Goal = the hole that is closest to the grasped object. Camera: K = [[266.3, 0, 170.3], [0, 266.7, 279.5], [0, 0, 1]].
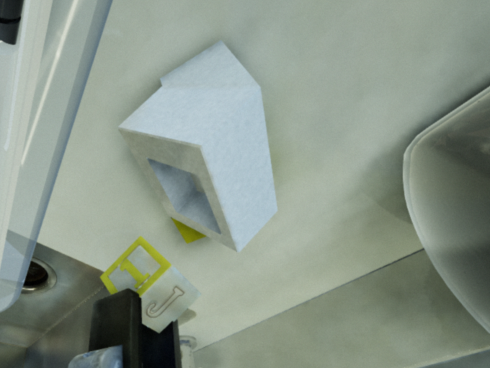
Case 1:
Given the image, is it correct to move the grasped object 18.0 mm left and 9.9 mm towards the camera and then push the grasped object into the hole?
No. Tilt the grasped object's tail end 9 degrees towards the camera, pivoting on its leading end. Turn it 3 degrees clockwise, as seen from its tail end. Then make that move, and push it straight in.
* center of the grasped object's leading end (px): [171, 265]
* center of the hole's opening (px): [185, 197]
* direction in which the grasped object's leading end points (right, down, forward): [0.69, -0.72, -0.03]
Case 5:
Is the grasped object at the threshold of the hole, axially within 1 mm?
no
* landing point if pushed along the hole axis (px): [205, 229]
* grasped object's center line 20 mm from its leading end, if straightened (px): [143, 294]
